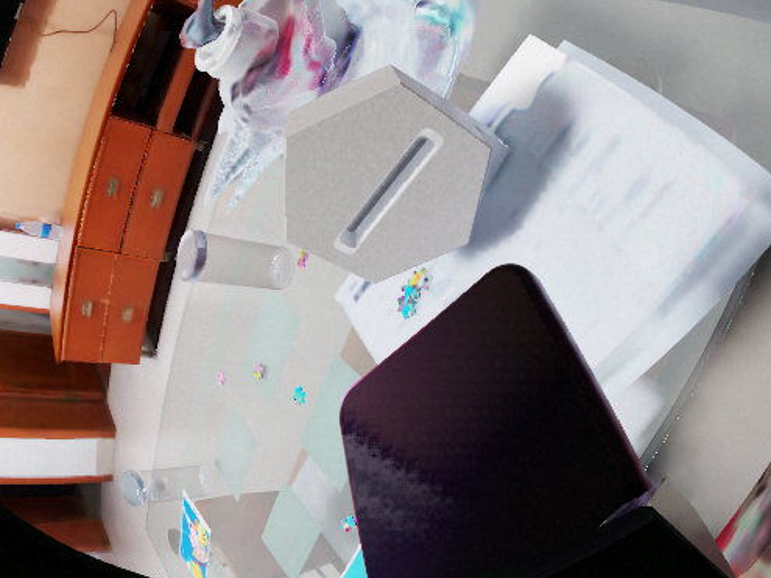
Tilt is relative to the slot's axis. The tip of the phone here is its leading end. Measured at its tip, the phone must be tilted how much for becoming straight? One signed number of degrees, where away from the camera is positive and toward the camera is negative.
+4°

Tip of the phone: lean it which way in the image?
Right

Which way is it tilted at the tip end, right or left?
left

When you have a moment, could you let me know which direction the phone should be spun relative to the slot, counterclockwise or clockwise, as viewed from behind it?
Counterclockwise

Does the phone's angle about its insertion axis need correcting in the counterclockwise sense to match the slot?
Yes.

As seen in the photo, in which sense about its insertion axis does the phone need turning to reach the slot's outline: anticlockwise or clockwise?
anticlockwise

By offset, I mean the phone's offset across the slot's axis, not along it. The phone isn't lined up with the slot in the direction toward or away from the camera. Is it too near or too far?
Too near
